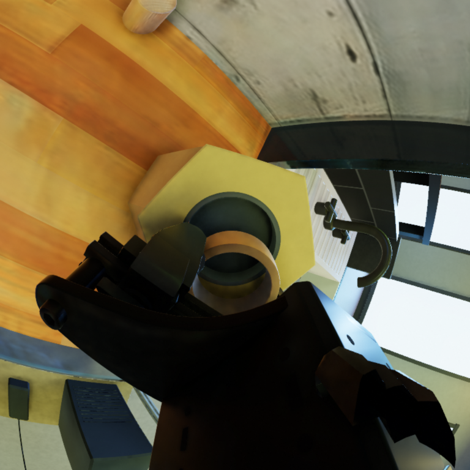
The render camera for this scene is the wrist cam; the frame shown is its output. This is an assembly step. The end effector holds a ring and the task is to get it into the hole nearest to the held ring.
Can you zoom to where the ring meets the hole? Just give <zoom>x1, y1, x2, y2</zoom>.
<zoom>110, 100, 350, 340</zoom>
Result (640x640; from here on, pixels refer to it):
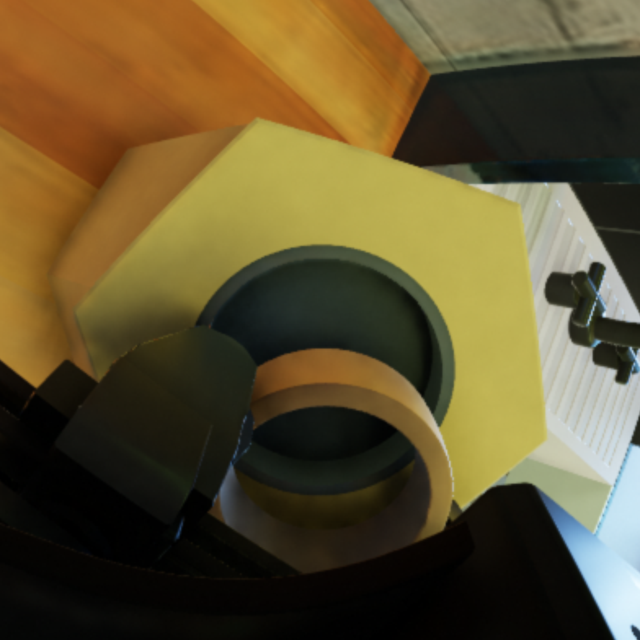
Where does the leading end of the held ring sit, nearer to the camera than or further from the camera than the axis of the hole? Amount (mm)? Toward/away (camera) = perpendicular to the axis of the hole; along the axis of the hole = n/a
Further, 13.4 mm
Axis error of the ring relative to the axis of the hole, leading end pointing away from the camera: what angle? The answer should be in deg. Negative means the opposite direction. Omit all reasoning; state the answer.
0
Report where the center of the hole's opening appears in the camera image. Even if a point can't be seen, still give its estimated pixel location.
[321, 380]
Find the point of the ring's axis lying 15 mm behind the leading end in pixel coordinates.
[325, 501]
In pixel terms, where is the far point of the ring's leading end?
[328, 545]
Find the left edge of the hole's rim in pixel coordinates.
[199, 386]
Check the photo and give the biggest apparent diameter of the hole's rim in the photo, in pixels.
243 px
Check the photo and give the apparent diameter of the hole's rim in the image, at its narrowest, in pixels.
225 px
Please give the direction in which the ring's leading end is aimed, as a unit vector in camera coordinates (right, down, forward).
[-0.03, -0.35, 0.94]
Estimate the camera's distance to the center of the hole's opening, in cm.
10.5 cm
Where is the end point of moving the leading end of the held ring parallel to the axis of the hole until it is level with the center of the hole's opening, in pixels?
[323, 449]
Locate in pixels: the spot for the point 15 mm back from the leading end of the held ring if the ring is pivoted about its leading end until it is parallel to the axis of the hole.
[326, 501]
